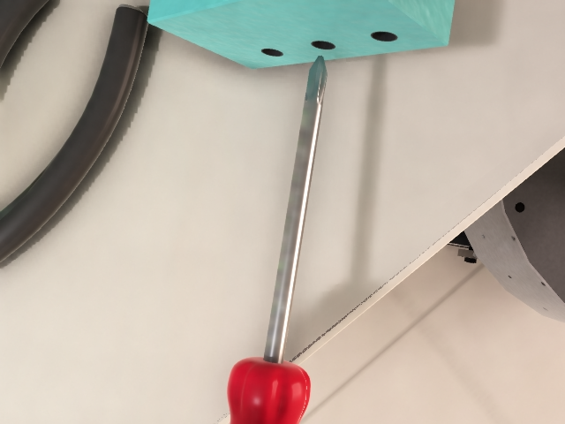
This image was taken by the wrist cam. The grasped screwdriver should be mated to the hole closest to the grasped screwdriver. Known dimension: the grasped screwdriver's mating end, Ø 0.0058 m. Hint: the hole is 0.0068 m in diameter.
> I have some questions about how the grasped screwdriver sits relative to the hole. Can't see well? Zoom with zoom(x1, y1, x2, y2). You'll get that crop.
zoom(230, 20, 380, 170)
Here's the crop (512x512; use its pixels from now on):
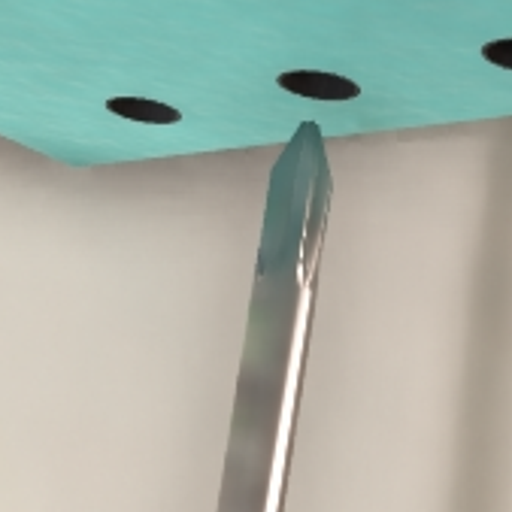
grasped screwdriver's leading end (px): (310, 123)
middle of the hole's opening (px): (318, 85)
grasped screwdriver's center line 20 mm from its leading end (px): (276, 338)
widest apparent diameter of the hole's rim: 76 px
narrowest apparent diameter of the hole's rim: 25 px
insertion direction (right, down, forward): [0.15, -0.99, 0.03]
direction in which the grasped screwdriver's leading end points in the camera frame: [0.16, -0.98, 0.12]
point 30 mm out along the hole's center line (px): (267, 413)
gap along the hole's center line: 4.1 mm
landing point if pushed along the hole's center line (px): (317, 78)

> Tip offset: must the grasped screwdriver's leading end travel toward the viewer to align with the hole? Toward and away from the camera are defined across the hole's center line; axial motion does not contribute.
no

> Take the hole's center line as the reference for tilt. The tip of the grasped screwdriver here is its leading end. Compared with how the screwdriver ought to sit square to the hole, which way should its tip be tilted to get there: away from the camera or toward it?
Toward it

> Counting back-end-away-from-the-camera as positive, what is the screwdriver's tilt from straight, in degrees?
-5 degrees
